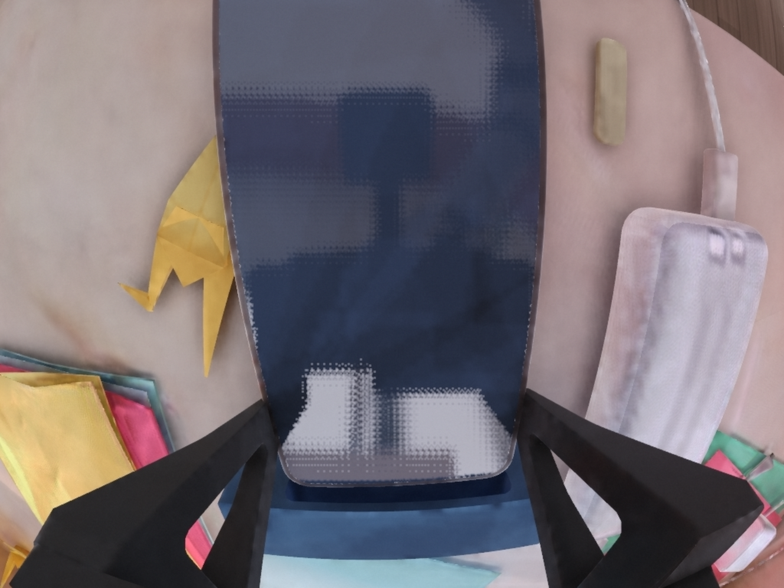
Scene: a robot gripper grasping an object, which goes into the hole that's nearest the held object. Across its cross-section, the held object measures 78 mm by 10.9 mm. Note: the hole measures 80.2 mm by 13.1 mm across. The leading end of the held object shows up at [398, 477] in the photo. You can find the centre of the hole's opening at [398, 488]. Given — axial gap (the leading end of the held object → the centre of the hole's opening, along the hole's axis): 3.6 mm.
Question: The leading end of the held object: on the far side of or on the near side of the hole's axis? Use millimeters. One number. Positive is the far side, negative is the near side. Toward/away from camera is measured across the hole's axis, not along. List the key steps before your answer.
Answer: Leading end at [398, 477], hole at [398, 488]
Gap along the axis ≈ 3.6 mm
Pushed straight in, it lands at [398, 484]
Its miss has a component of 4.1 px to the far side
Scale that way ≈ 1.97 px/mm
Offset = 4.1 / 1.97 = 2.1 mm
So: +2.1
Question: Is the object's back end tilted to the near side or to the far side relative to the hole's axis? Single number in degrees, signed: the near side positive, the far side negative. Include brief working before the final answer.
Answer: If it were straight, the object would be seen about 45° from end-on
It's seen about 41° from end-on
Its back end leans 45 - 41 = 4° to the near side, so its leading end points to the far side
So: +4
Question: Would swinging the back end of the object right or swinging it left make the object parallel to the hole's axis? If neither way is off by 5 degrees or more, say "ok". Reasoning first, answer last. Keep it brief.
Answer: Leading end at [398, 477]
50 mm back along its center line: [392, 358]
If it were straight, that would be at [395, 351]
The difference has a component of 2.9 px left
At about 3.58 px/mm, that's 2.9 / 3.58 = 0.8 mm
Its back end leans asin(0.8 / 50) = 1° that way, so its leading end points right
So: ok
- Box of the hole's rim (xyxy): [282, 468, 514, 500]
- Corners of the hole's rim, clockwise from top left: [289, 475], [505, 468], [514, 492], [282, 500]
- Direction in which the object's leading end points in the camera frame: [0.04, 0.93, 0.37]
